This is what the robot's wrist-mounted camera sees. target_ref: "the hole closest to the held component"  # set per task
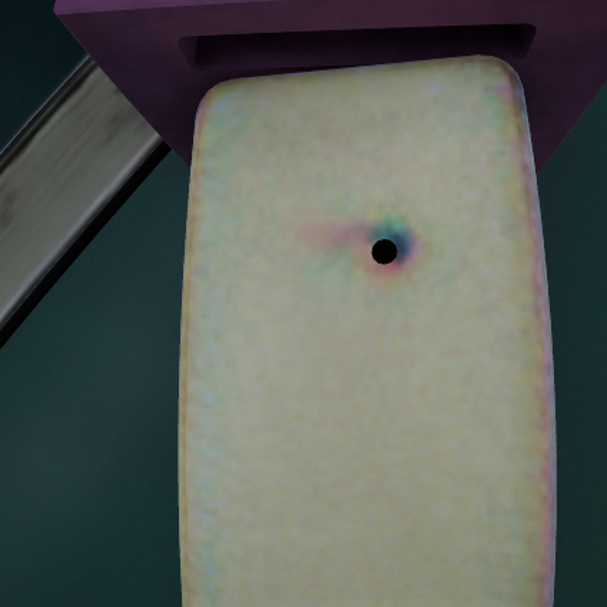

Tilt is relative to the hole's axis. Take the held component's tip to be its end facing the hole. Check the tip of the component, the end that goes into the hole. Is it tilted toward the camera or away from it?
Toward the camera
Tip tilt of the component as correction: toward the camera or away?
As correction, the tip should be tilted 2° away from the camera.
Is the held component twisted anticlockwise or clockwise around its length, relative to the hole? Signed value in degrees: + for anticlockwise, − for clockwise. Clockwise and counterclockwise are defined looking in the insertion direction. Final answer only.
7
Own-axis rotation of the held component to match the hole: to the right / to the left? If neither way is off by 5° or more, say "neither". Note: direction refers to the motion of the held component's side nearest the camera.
right
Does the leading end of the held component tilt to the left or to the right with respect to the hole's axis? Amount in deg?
0°
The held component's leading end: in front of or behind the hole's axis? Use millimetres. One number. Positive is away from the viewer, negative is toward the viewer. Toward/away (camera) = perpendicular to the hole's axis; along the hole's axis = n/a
7.2
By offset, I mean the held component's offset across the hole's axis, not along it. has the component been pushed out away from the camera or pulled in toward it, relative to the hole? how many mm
pushed out away from the camera, 7.2 mm
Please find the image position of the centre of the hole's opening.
(356, 47)
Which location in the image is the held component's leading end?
(354, 74)
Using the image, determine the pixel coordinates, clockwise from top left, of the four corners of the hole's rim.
(173, 37), (539, 23), (525, 58), (193, 70)
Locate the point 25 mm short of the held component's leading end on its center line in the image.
(358, 237)
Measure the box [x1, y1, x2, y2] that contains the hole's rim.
[173, 23, 539, 70]
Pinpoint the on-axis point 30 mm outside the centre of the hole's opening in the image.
(359, 260)
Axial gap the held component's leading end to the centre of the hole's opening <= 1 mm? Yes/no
yes
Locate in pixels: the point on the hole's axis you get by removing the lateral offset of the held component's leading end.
(356, 50)
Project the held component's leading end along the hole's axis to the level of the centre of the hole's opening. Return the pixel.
(354, 72)
